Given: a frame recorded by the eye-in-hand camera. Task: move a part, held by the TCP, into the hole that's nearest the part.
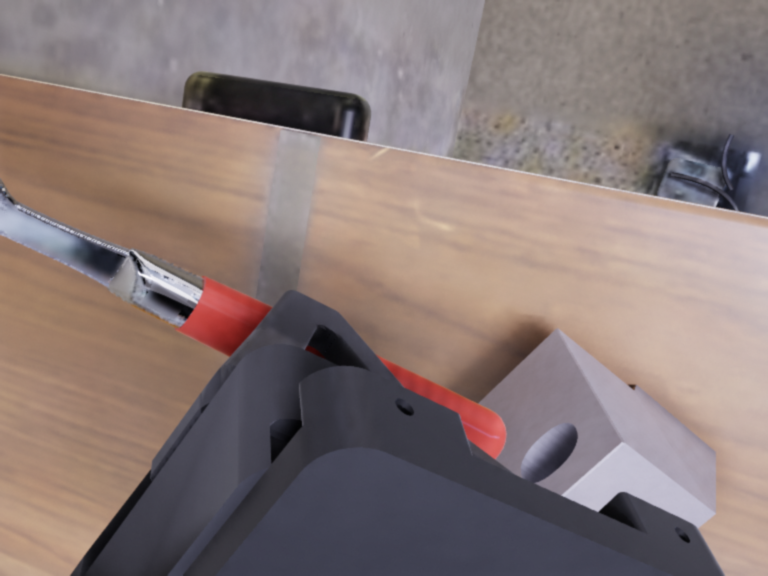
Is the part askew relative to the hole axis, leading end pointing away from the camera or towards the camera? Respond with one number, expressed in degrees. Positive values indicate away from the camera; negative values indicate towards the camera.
4
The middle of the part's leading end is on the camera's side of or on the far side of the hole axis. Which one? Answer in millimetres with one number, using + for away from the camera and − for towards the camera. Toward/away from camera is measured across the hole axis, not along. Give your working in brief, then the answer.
Leading end at (493,449), hole at (548,452)
Gap along the axis ≈ 17.4 mm
Pushed straight in, it lands at (540,482)
Its miss has a component of 10.2 px towards the camera
Scale that way ≈ 2.35 px/mm
Offset = 10.2 / 2.35 = 4.3 mm
Answer: -4.3
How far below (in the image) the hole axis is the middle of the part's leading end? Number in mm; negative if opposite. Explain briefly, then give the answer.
Leading end at (493,449), hole at (548,452)
Gap along the axis ≈ 17.4 mm
Pushed straight in, it lands at (540,482)
Its miss has a component of 28.9 px down in the image
Scale that way ≈ 3.79 px/mm
Offset = 28.9 / 3.79 = 7.6 mm
Answer: 7.6
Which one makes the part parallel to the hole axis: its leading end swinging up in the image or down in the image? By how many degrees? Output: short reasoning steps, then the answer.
Leading end at (493,449)
50 mm back along its center line: (332,371)
If it were straight, that would be at (344,343)
The difference has a component of 29.6 px down in the image
At about 4.35 px/mm, that's 29.6 / 4.35 = 6.8 mm
Its back end leans asin(6.8 / 50) = 8° that way, so its leading end points up in the image
Answer: Down, 8°
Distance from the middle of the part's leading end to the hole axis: 8.8 mm
